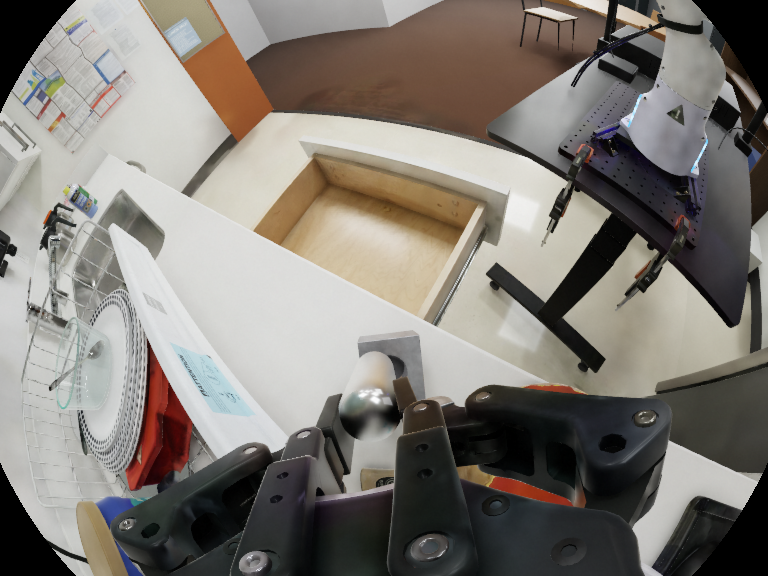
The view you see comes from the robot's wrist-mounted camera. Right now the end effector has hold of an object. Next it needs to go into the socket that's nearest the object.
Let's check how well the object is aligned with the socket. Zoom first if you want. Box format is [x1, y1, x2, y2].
[330, 330, 440, 440]
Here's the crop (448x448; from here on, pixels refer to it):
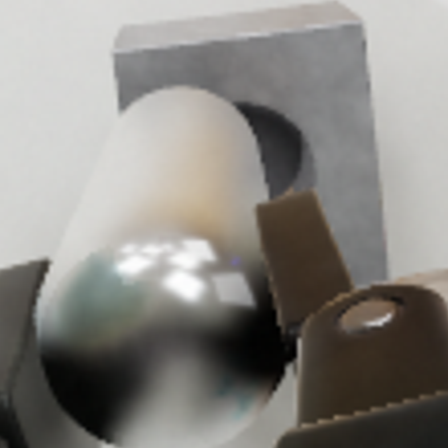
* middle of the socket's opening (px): (239, 177)
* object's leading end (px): (182, 160)
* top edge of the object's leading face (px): (182, 86)
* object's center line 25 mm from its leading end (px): (178, 195)
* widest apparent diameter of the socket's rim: 155 px
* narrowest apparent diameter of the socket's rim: 146 px
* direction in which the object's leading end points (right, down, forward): [-0.01, 0.07, 1.00]
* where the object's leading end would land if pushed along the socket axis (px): (181, 140)
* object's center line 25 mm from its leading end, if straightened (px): (183, 198)
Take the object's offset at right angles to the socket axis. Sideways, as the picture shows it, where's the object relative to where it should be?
Too far left
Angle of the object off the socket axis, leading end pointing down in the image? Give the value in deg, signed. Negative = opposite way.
1
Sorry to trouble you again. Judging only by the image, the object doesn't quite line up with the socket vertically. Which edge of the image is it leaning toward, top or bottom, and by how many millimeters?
Top, 7.2 mm
